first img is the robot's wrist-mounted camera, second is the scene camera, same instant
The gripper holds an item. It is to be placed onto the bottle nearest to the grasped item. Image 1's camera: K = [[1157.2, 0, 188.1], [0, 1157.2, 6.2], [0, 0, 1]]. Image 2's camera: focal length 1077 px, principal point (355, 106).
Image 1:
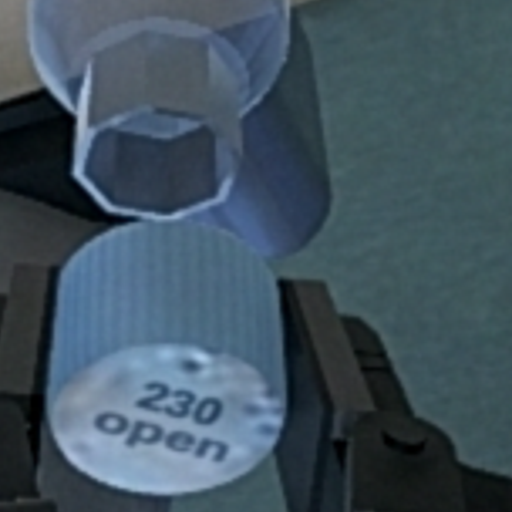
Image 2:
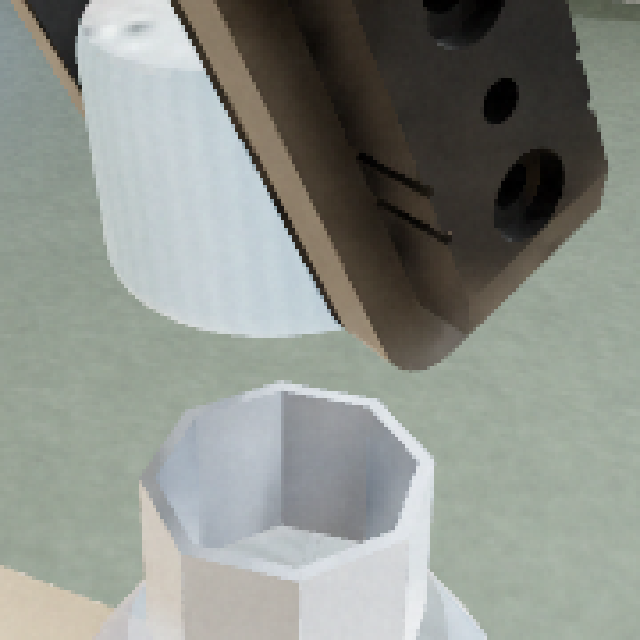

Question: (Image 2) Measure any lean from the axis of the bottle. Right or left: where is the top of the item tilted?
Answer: left
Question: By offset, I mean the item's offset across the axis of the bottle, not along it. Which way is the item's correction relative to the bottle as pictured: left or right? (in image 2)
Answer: Left
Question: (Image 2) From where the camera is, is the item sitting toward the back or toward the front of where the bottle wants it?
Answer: back
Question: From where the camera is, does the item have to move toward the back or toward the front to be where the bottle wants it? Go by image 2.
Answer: front
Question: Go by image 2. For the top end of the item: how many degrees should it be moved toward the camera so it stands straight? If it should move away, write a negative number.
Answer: -4°
